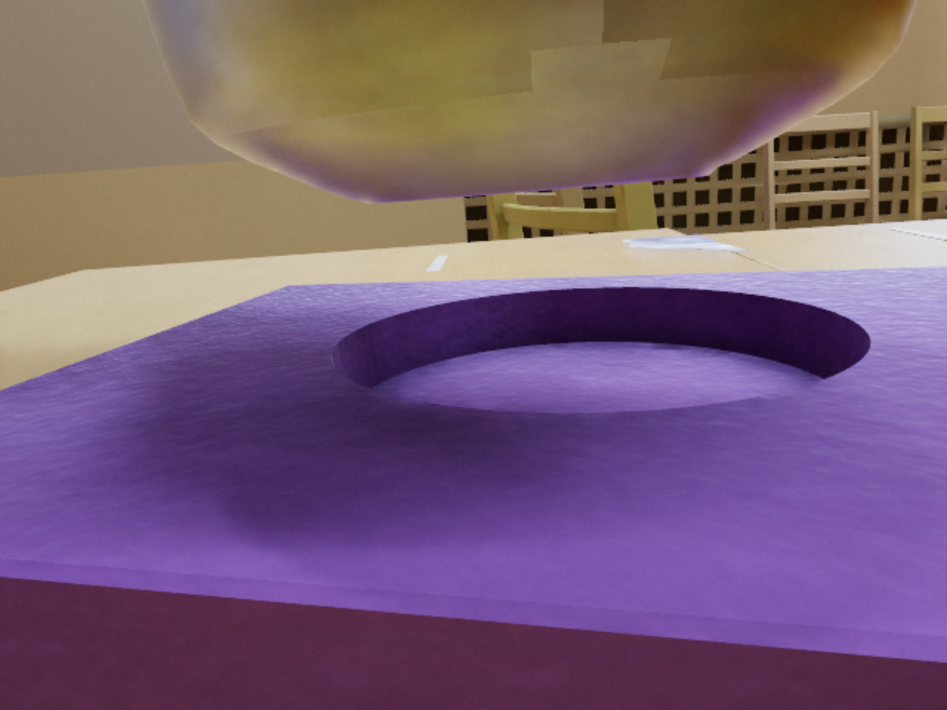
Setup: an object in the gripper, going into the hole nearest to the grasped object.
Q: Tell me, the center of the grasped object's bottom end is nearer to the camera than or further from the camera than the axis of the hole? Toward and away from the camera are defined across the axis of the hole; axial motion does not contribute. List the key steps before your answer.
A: Lower end at (533, 189), hole at (585, 330)
Gap along the axis ≈ 24.9 mm
Pushed straight in, it lands at (541, 367)
Its miss has a component of 34.8 px nearer to the camera
Scale that way ≈ 1.59 px/mm
Offset = 34.8 / 1.59 = 21.9 mm
So: nearer
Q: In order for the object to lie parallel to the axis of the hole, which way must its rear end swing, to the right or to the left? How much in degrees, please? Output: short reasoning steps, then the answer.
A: Lower end at (533, 189)
20 mm back along its center line: (522, 29)
If it were straight, that would be at (526, 29)
The difference has a component of 4.0 px to the left
At about 7.88 px/mm, that's 4.0 / 7.88 = 0.5 mm
Its rear end leans asin(0.5 / 20) = 1° that way, so its lower end points to the right
So: 1 deg right
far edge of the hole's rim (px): (578, 287)
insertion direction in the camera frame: [0.07, 0.97, 0.25]
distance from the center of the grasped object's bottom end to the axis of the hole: 22.9 mm
